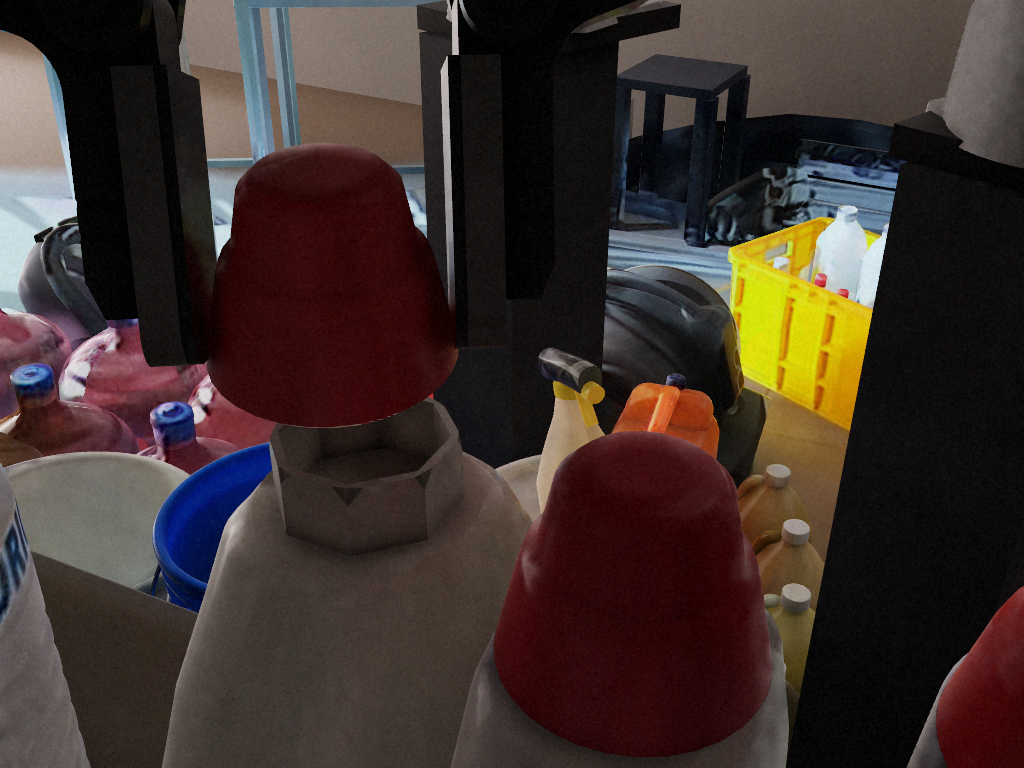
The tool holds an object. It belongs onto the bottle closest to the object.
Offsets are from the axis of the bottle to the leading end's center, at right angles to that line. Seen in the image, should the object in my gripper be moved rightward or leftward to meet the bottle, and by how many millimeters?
Rightward, 3.3 mm
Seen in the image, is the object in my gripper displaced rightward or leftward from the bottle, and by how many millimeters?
Leftward, 3.3 mm
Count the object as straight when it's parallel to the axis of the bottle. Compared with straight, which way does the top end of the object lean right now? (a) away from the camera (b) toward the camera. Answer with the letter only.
b
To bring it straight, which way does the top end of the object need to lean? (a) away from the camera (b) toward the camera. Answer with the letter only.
a
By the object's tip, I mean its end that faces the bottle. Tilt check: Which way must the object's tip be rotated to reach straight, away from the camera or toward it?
The tip must be rotated 7.2° toward the camera.
